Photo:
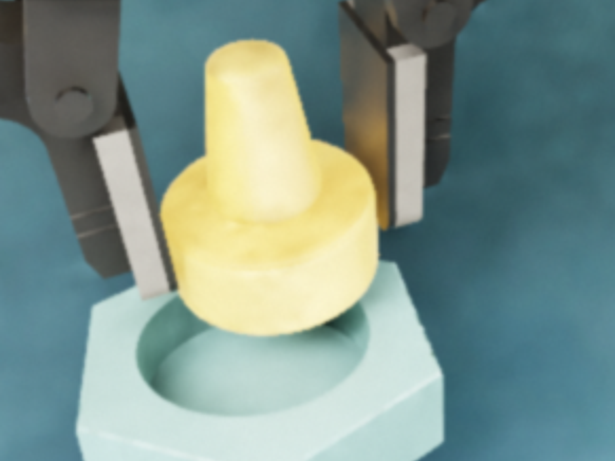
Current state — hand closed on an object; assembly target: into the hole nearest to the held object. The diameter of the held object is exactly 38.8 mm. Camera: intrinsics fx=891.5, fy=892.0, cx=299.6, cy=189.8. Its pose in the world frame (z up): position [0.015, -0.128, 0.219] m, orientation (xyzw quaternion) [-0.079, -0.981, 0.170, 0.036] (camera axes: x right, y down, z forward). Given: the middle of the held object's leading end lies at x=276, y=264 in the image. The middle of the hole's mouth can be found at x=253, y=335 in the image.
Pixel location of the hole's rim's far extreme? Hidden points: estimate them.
x=247, y=272
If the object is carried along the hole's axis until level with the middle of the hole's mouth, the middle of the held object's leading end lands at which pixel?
x=279, y=287
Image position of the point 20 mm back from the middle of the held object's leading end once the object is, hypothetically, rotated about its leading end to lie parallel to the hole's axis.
x=266, y=171
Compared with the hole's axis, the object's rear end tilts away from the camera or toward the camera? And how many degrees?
9.2° toward
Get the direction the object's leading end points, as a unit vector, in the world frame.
[-0.04, 0.55, -0.83]
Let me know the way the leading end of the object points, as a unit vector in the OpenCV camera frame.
[0.10, 0.79, 0.60]
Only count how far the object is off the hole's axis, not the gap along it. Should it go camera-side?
Yes.
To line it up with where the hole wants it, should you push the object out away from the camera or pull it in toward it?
Pull in
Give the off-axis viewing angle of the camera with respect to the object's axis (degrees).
48.4
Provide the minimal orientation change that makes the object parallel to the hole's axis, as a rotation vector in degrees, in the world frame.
[9, -2, -2]
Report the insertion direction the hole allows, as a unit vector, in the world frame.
[0.00, 0.68, -0.74]
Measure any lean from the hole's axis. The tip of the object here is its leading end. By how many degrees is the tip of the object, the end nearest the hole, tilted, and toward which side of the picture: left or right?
1.9° to the right
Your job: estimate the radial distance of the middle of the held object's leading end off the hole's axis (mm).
15
